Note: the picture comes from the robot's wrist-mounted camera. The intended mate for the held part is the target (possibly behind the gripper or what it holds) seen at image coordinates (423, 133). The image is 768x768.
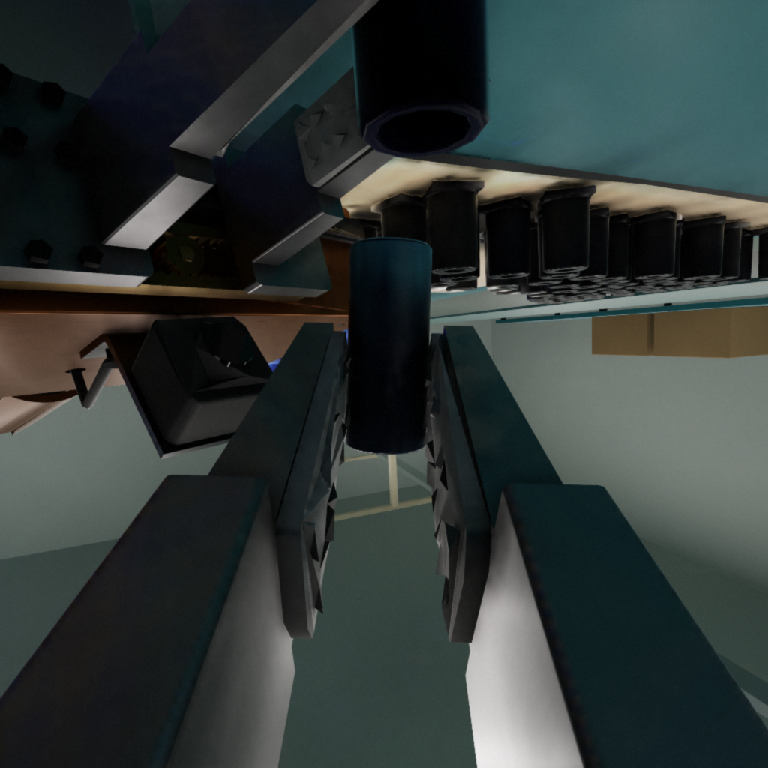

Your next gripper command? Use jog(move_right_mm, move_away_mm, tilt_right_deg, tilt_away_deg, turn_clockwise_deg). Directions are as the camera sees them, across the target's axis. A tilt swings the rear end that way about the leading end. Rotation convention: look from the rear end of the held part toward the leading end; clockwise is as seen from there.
jog(5.6, 0.2, 4, 1, 0)
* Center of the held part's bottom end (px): (390, 245)
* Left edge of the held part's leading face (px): (349, 245)
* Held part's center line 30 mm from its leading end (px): (385, 439)
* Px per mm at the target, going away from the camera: 2.9
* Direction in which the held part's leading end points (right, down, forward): [0.03, -1.00, -0.09]
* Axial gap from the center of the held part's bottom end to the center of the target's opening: 15.9 mm
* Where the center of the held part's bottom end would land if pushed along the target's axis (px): (385, 136)
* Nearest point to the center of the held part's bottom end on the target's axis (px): (427, 243)
